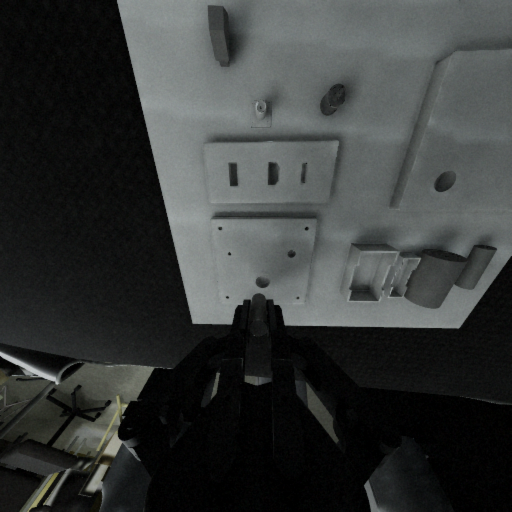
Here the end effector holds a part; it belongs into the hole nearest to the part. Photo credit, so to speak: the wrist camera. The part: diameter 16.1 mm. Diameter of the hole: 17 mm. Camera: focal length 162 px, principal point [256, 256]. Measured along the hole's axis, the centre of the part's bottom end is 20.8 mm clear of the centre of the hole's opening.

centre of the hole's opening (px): [262, 282]
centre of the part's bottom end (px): [258, 299]
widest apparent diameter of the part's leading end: 14 px
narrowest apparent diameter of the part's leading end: 13 px
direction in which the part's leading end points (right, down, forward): [0.03, -0.22, 0.98]
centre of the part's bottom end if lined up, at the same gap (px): [262, 292]
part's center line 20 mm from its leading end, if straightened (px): [258, 312]
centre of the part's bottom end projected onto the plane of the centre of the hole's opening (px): [259, 288]
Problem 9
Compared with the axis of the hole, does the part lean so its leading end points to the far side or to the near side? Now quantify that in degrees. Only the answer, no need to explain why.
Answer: far side, 12 degrees
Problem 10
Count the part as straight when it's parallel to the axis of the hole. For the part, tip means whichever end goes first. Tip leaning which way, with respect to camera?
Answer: Away from the camera.
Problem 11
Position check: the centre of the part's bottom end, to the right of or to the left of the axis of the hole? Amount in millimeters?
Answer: left, 4.5 mm
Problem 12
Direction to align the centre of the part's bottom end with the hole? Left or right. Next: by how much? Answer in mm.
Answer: right, 4.5 mm
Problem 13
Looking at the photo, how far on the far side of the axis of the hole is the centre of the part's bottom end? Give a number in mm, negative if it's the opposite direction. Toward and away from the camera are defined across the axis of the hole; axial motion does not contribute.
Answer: 9.5
